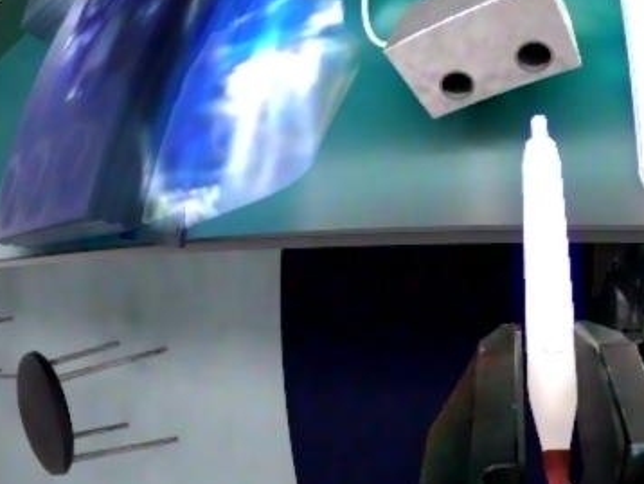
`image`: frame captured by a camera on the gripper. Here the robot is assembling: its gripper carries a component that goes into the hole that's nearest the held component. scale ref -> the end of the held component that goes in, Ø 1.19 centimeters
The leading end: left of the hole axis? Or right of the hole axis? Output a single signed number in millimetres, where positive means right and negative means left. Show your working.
Leading end at (538, 120), hole at (534, 56)
Gap along the axis ≈ 37.3 mm
Pushed straight in, it lands at (535, 68)
Its miss has a component of 0.4 px right
Scale that way ≈ 2.42 px/mm
Offset = 0.4 / 2.42 = 0.2 mm
=> 0.2
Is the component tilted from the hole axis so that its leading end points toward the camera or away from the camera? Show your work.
If it were straight, the component would be seen about 38° from end-on
It's seen about 40° from end-on
Its rear end leans 40 - 38 = 2° away from the camera, so its leading end points toward the camera
=> Toward
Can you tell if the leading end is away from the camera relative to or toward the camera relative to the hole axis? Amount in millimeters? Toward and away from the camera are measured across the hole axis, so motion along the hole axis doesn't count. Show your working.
Leading end at (538, 120), hole at (534, 56)
Gap along the axis ≈ 37.3 mm
Pushed straight in, it lands at (535, 68)
Its miss has a component of 11.5 px away from the camera
Scale that way ≈ 2.01 px/mm
Offset = 11.5 / 2.01 = 5.7 mm
=> 5.7 mm away
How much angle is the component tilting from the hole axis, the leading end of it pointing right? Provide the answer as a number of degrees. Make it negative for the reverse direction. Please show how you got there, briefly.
Leading end at (538, 120)
50 mm back along its center line: (545, 236)
If it were straight, that would be at (545, 231)
The difference has a component of 0.9 px left
At about 3.59 px/mm, that's 0.9 / 3.59 = 0.3 mm
Its rear end leans asin(0.3 / 50) = 0° that way
=> 0
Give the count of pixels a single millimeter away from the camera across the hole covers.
2.0
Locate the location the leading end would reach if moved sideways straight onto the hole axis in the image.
(537, 107)
